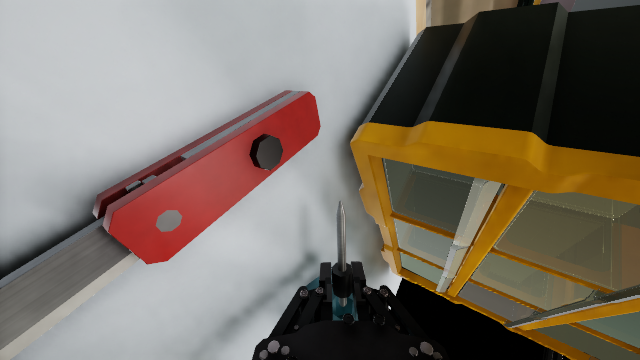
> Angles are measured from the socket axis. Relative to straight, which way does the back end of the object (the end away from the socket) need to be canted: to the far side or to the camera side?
Camera side
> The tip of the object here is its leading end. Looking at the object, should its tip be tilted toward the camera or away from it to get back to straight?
away
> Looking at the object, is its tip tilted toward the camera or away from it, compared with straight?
toward
